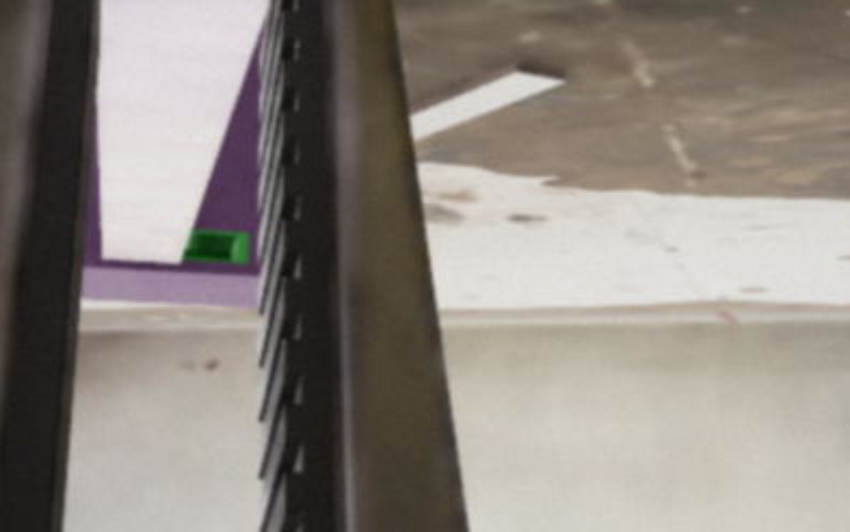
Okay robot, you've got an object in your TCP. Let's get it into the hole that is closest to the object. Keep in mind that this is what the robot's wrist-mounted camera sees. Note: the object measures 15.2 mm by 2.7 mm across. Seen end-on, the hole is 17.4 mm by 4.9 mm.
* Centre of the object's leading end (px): (141, 254)
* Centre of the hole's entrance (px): (194, 245)
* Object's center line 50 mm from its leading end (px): (147, 216)
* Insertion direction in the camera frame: [-0.10, 0.38, 0.92]
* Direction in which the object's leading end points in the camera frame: [-0.10, 0.33, 0.94]
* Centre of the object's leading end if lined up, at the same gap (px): (195, 240)
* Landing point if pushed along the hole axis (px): (141, 258)
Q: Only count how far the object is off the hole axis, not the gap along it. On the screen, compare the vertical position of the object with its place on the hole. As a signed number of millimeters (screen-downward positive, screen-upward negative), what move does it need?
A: -3 mm
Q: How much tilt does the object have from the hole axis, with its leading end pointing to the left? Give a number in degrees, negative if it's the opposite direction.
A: -0.1
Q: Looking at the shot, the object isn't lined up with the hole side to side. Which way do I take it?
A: Right
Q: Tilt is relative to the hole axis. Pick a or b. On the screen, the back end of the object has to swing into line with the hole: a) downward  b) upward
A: b
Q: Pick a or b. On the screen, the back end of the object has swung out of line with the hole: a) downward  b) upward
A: a
